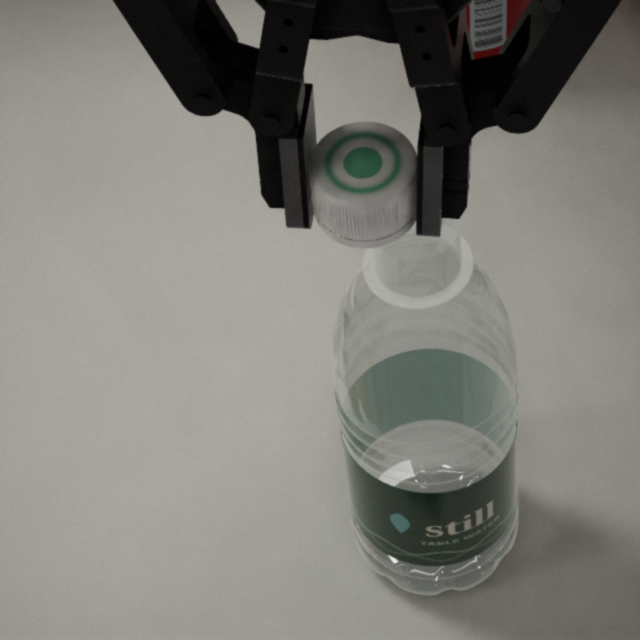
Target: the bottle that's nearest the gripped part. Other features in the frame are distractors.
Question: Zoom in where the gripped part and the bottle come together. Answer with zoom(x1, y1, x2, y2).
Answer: zoom(180, 60, 520, 400)
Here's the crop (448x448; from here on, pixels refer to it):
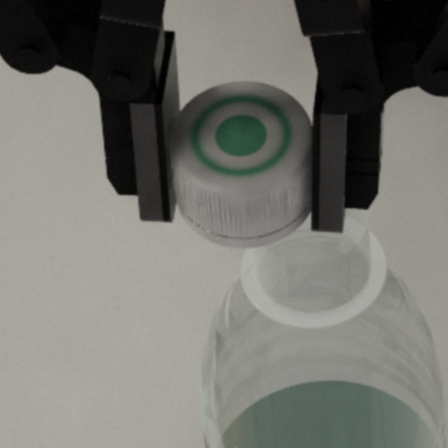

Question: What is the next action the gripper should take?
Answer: Shift the gripped part 13.2 mm right and 3.2 mm closer to the camera. Then push it straight on.

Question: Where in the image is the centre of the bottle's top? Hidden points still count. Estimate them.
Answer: [310, 216]

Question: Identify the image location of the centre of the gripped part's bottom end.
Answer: [246, 191]

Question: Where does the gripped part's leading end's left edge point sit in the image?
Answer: [176, 196]

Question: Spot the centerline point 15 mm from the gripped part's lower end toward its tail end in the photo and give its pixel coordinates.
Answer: [242, 148]

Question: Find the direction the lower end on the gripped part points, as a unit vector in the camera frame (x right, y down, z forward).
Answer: [0.07, 0.55, 0.83]

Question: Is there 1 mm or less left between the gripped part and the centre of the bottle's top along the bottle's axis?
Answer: No

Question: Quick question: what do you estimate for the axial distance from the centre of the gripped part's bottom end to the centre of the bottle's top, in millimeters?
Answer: 6.3 mm

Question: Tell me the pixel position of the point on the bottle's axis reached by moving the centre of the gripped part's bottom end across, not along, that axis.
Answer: [309, 198]

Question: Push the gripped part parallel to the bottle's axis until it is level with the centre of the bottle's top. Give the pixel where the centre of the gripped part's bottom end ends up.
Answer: [247, 209]

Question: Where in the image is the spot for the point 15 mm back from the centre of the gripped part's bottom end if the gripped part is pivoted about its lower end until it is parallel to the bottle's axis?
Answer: [242, 147]
